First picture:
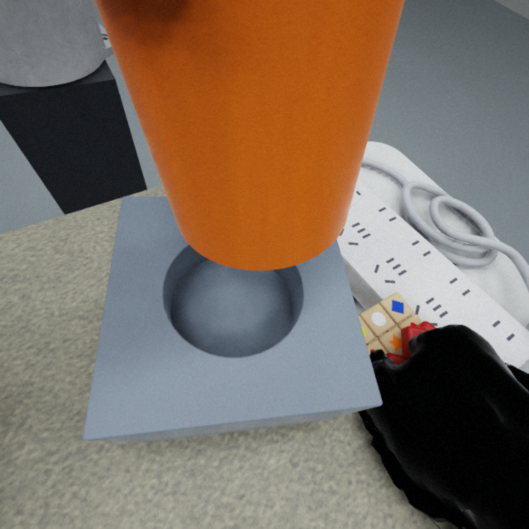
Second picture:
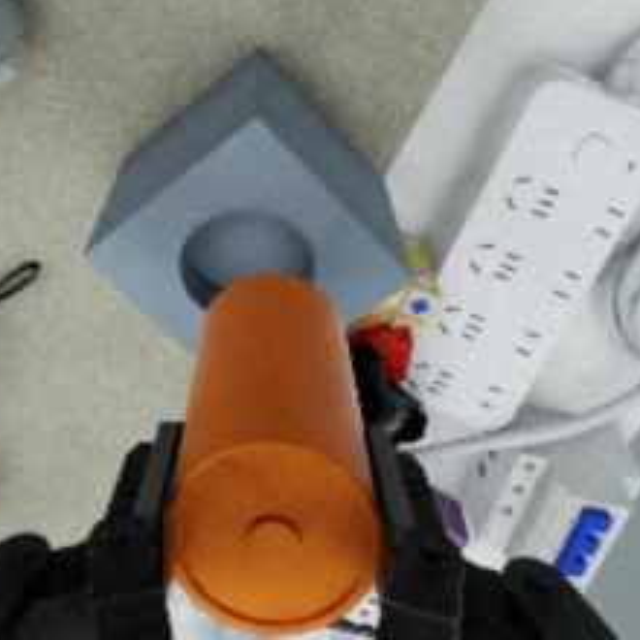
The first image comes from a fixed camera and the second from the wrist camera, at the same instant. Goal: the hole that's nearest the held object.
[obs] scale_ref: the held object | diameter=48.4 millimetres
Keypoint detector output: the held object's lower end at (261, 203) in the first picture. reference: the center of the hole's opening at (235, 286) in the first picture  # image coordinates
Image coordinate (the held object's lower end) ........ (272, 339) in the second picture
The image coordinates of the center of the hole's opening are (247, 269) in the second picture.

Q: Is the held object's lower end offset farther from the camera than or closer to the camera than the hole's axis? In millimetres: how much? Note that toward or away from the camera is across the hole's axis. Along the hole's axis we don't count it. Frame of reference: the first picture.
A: 8.4 mm farther
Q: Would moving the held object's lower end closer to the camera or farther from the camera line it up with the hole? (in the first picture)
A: Closer
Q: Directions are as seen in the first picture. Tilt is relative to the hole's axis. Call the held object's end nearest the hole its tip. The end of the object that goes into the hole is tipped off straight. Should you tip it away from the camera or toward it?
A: away
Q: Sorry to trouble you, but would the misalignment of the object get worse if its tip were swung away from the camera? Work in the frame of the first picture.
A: No
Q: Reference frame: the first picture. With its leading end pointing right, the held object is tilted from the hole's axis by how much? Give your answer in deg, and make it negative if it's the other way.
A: 9
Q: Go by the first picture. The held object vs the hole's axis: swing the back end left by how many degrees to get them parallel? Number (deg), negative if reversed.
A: -9
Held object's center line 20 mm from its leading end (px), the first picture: (258, 138)
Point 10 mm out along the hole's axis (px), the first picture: (236, 273)
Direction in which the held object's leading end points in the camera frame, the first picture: [0.03, 0.60, 0.80]
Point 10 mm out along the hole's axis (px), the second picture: (246, 285)
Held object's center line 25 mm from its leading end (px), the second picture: (272, 386)
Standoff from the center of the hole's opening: 37.9 mm
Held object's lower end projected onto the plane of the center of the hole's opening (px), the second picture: (272, 269)
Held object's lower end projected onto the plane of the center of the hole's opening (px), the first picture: (250, 269)
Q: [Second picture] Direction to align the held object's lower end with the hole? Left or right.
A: Left
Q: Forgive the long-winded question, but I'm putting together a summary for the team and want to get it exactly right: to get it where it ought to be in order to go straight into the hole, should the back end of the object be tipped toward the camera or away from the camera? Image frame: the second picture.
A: Away
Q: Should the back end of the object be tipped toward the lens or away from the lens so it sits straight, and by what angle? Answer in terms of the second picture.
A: Away from the lens, 10°
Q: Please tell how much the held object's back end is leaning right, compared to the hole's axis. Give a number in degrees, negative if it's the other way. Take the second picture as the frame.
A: 0
